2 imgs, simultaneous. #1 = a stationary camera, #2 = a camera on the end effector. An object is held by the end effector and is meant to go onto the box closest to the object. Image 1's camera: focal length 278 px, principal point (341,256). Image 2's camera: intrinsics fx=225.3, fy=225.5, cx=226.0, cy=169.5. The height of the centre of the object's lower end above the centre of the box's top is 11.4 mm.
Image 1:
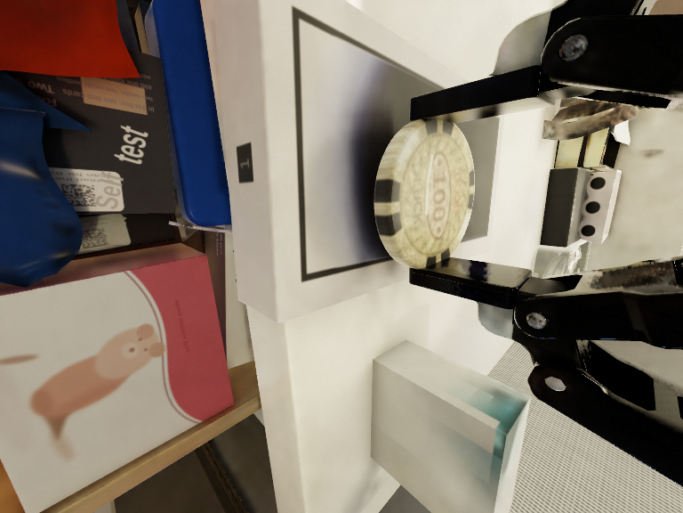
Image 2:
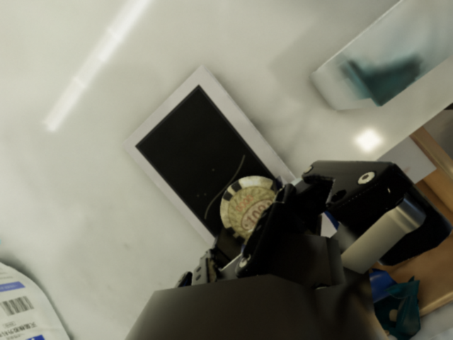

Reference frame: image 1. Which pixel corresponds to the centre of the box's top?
(433,175)
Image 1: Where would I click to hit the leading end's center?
(423,197)
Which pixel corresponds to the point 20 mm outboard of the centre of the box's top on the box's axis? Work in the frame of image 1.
(476,172)
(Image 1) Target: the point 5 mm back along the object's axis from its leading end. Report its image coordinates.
(435,197)
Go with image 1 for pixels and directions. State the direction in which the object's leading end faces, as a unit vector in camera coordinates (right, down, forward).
[-0.65, -0.17, 0.74]
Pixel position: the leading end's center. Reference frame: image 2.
(256,210)
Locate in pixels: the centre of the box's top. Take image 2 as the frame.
(227,188)
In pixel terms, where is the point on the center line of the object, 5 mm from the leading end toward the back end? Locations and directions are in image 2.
(257,213)
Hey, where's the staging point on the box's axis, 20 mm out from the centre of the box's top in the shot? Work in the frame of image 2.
(223,196)
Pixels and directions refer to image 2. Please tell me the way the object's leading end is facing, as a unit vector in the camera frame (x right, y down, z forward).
[0.10, -0.25, 0.96]
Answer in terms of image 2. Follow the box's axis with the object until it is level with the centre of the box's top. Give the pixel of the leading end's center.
(257,205)
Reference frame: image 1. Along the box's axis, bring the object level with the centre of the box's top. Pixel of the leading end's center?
(399,197)
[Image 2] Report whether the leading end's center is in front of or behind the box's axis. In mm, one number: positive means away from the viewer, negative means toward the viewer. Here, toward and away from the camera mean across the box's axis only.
8.7
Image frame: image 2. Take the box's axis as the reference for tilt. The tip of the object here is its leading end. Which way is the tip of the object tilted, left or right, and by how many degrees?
Left, 2 degrees
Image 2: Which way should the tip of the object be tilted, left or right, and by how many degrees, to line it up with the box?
Right, 2 degrees
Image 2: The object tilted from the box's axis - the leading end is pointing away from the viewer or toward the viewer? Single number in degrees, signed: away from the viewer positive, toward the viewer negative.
-1
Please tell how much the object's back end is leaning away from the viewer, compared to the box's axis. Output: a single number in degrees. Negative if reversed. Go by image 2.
1
